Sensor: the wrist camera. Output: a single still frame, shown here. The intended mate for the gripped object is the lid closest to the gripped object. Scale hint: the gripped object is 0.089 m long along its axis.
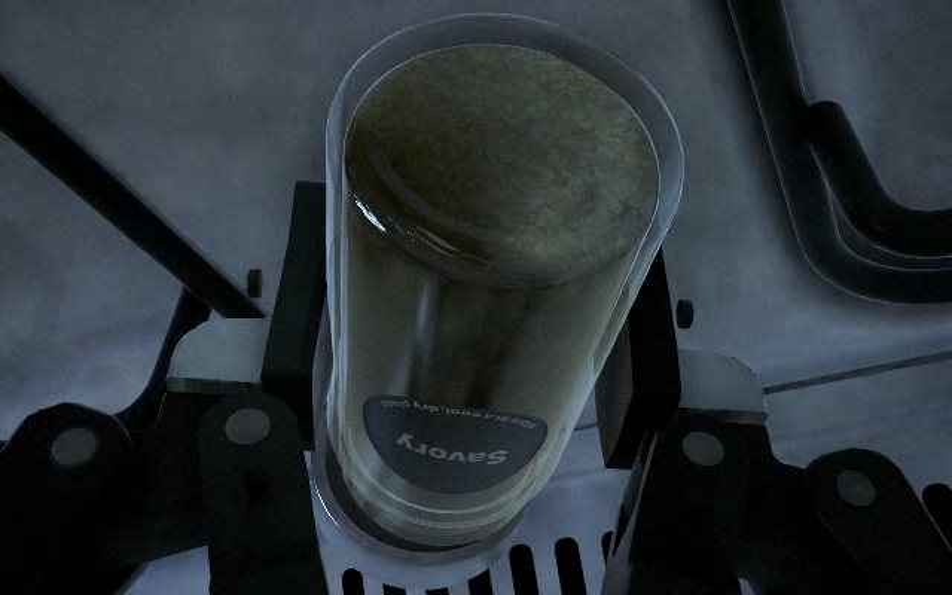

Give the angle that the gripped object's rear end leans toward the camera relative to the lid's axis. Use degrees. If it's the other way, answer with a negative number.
+2
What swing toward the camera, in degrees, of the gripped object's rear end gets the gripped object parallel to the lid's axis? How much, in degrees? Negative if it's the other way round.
-2
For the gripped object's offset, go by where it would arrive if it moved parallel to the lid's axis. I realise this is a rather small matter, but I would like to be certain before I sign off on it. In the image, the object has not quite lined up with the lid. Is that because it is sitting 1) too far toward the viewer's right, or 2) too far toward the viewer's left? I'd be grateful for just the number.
1
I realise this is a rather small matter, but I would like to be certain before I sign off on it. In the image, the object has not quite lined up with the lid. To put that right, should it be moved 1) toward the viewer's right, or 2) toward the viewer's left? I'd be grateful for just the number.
2
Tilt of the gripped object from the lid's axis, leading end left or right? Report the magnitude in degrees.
0°
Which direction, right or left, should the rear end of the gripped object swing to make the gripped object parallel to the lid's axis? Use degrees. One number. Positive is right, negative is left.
0
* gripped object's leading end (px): (440, 448)
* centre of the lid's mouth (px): (426, 454)
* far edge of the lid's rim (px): (445, 371)
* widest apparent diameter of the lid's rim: 202 px
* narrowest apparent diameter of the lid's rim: 179 px
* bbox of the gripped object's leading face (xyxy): [339, 362, 538, 545]
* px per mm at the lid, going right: 5.1
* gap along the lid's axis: 3.4 mm
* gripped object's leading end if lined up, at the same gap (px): (427, 446)
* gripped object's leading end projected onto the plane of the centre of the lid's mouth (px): (438, 456)
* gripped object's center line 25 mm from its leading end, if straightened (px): (455, 381)
